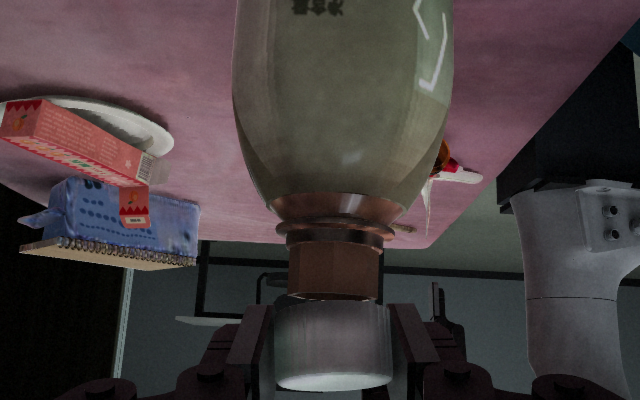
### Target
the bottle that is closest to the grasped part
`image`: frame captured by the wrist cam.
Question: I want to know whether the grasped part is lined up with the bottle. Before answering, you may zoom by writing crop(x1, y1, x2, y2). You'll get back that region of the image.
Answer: crop(230, 210, 420, 400)
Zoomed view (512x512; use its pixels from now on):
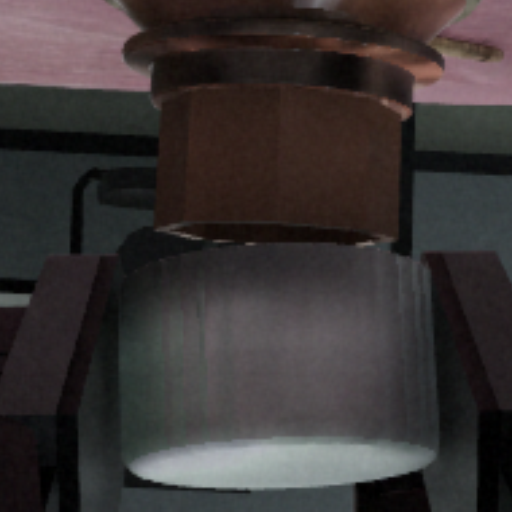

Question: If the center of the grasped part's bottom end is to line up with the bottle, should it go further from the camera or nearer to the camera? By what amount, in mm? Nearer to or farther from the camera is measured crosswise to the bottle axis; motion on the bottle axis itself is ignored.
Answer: Can't tell exactly from this view: somewhere between 0.0 mm and 11.0 mm further. I'd look again from closer, or from another side.

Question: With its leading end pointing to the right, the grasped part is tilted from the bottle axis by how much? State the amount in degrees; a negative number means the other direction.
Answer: -5

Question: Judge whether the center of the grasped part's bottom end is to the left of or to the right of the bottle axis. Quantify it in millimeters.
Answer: right, 0.1 mm

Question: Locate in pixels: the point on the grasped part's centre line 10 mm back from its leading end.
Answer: (279, 394)

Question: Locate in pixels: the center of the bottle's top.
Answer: (276, 235)

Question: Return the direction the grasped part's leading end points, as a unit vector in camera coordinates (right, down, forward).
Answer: [-0.03, -0.91, 0.42]

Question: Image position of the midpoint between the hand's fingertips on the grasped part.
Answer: (272, 379)

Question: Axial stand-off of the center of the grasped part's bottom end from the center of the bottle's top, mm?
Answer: 5.1 mm

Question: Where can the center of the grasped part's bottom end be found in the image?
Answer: (275, 284)

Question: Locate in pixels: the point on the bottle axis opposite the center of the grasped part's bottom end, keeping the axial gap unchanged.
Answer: (273, 289)

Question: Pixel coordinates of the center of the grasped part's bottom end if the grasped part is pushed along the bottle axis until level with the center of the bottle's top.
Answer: (277, 227)

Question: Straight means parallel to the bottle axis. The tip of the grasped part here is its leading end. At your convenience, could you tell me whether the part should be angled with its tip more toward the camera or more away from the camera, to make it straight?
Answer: Toward

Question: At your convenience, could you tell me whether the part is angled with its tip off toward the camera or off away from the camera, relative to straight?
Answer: Away
